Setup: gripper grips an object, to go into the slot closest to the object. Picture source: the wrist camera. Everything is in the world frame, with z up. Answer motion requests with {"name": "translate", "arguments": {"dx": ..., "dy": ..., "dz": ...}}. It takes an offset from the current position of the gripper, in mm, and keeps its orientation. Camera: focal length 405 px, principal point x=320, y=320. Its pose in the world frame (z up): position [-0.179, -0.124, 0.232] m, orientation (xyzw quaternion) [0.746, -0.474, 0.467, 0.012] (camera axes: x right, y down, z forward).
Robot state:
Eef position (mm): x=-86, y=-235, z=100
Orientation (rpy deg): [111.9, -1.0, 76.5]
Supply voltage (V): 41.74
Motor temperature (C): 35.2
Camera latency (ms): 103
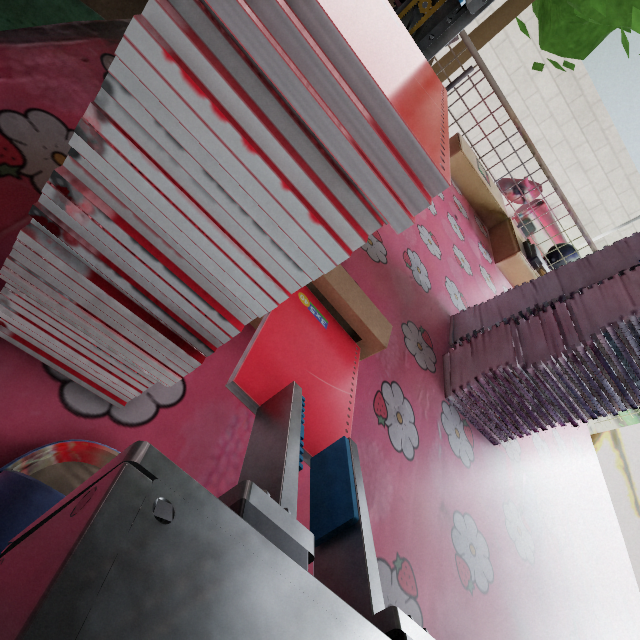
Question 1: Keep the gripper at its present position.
{"name": "translate", "arguments": {"dx": 0, "dy": 0, "dz": 0}}
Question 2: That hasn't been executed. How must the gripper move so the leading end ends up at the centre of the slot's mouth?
{"name": "translate", "arguments": {"dx": 5, "dy": 6, "dz": 2}}
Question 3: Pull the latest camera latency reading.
103 ms
